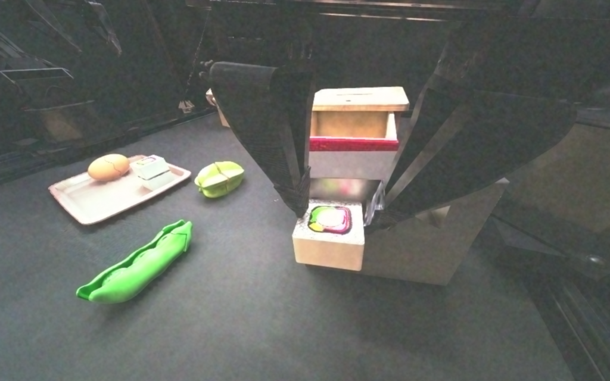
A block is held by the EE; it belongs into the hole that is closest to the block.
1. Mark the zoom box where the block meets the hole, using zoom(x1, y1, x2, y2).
zoom(260, 130, 410, 280)
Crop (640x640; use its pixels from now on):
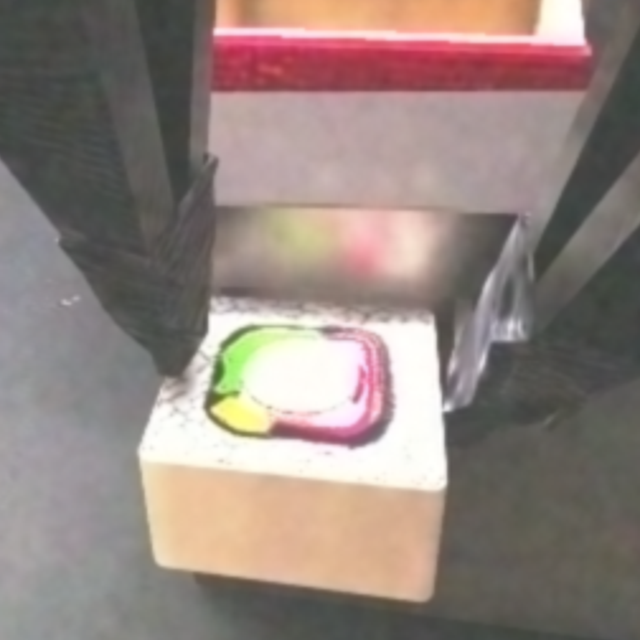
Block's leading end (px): (311, 353)
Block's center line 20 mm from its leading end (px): (297, 440)
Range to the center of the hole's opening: 13.5 cm
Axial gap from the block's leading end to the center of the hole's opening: 3 mm
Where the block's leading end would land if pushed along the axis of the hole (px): (312, 342)
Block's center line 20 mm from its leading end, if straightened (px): (298, 446)

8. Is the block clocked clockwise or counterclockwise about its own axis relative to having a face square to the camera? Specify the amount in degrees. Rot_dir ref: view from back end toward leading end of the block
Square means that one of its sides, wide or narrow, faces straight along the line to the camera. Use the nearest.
7 degrees counterclockwise

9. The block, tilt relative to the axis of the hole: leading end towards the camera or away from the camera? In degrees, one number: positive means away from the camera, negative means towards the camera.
4

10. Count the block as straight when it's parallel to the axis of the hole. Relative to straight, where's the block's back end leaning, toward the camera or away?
It's leaning toward the camera.

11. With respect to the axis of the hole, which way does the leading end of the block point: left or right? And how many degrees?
0 degrees

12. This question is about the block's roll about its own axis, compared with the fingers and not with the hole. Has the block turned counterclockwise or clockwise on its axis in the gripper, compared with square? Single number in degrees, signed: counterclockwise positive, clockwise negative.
9

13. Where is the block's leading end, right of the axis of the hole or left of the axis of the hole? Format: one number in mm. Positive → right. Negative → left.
-5
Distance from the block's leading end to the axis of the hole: 5 mm
